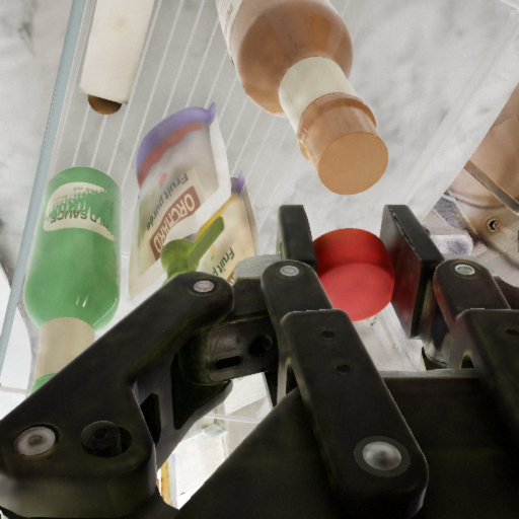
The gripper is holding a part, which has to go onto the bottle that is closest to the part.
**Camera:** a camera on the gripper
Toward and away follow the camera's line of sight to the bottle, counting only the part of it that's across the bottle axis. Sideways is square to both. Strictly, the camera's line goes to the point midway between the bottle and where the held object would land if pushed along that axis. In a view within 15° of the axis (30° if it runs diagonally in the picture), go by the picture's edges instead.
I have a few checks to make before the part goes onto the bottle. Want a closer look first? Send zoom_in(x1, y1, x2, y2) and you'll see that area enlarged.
zoom_in(210, 100, 440, 330)
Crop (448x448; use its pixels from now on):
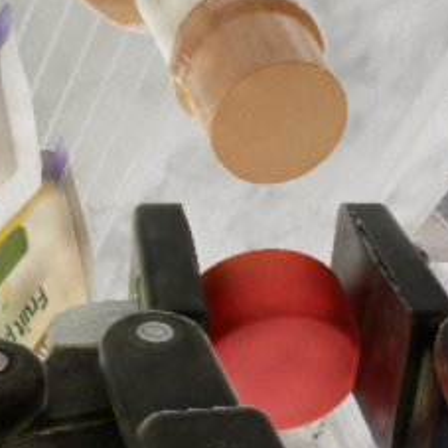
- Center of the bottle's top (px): (279, 125)
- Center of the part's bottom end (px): (260, 314)
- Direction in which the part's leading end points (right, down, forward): [-0.03, -0.69, 0.72]
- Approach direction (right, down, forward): [-0.15, -0.64, 0.76]
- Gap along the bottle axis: 30.7 mm
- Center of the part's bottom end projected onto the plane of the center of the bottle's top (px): (212, 194)
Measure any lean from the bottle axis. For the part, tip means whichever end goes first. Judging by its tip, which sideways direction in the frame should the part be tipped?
Left
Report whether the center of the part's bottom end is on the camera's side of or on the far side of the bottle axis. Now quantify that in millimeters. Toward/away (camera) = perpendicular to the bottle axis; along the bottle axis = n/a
Far side, 6.9 mm
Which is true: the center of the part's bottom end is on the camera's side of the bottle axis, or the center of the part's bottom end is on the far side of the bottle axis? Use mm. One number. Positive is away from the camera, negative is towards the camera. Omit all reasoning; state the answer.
+6.9
